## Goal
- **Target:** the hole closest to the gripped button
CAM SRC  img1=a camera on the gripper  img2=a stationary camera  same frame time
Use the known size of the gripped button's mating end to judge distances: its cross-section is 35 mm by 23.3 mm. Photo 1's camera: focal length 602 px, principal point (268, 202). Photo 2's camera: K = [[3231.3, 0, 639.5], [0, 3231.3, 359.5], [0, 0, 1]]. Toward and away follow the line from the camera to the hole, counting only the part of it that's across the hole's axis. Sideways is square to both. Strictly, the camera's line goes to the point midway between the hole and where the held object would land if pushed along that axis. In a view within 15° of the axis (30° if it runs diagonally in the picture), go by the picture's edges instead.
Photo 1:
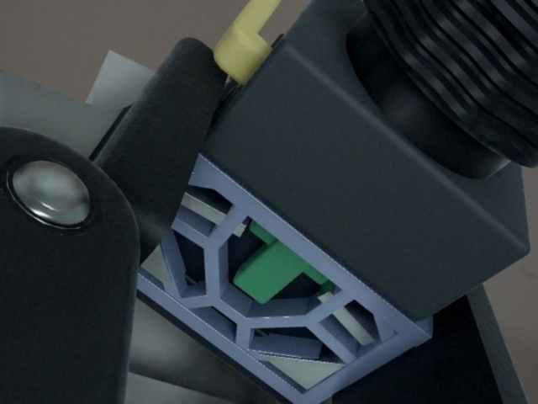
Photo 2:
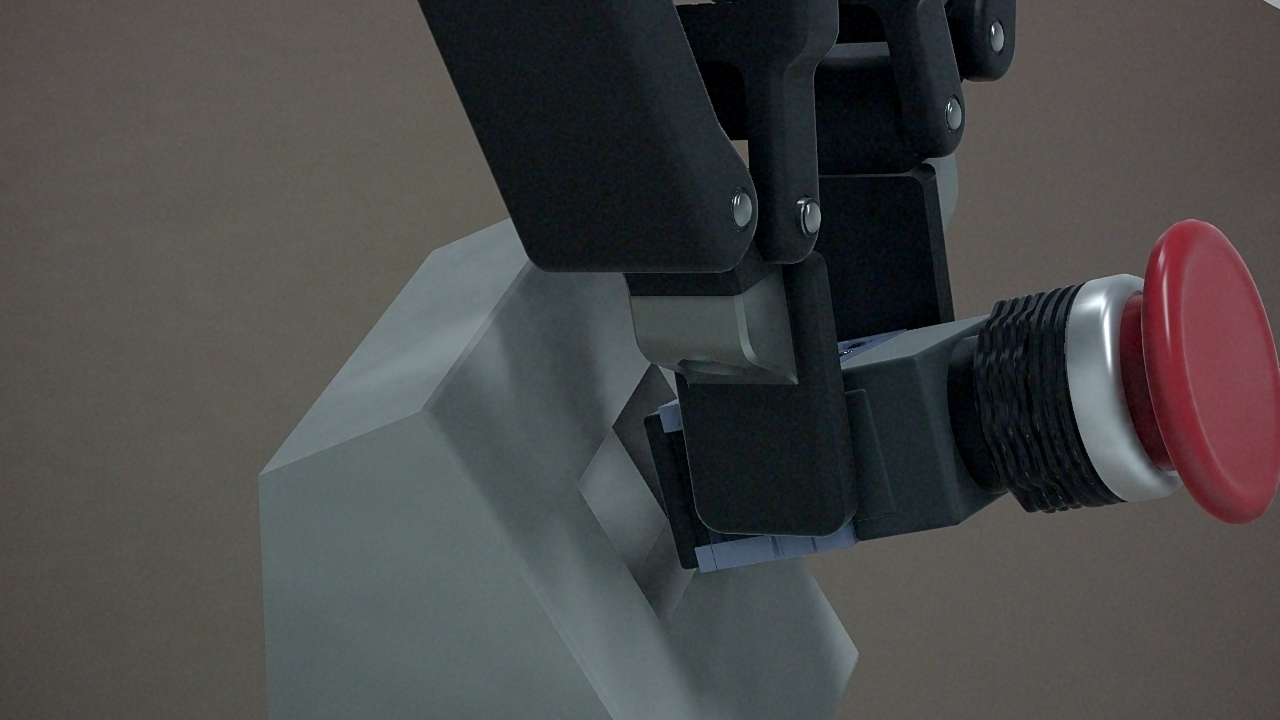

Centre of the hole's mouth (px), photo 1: (194, 311)
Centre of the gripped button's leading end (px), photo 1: (220, 287)
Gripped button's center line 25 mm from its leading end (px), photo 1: (327, 187)
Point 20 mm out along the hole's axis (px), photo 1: (254, 255)
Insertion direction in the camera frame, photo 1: [-0.50, 0.50, 0.71]
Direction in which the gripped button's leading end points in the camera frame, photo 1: [-0.57, 0.57, 0.59]
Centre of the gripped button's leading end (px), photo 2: (716, 465)
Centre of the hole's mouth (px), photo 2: (659, 490)
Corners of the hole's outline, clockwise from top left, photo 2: (653, 358), (735, 494), (664, 628), (576, 485)
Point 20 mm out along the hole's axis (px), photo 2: (777, 446)
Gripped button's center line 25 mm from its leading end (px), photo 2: (875, 436)
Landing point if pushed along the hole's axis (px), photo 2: (658, 487)
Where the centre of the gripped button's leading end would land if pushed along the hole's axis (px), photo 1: (192, 313)
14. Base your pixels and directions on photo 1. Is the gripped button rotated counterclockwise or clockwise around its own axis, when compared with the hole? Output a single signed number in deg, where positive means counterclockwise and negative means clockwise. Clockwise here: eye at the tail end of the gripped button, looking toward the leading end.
-18
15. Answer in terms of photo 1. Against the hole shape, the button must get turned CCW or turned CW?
CCW
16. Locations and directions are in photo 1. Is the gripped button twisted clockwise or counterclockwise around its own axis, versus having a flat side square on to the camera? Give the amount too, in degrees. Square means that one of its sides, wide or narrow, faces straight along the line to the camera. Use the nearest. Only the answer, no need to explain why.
14° counterclockwise
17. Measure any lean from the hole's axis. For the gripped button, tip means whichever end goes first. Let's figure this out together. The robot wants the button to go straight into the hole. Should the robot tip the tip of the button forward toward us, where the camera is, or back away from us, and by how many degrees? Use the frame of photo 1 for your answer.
Back away from us, 9 degrees.
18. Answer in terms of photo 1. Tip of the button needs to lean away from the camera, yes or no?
Yes
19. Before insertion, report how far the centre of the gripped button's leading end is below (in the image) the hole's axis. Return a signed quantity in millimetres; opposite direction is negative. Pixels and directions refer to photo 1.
0.0
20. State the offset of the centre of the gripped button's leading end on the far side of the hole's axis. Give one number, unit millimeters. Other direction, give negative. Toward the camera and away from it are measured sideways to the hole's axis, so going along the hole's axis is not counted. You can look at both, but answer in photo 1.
-0.4
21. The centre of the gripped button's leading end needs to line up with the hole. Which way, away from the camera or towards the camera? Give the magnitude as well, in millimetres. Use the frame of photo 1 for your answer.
0.4 mm away
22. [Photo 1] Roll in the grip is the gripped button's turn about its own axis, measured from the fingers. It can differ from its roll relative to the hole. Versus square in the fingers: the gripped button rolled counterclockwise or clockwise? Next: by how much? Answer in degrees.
7° clockwise
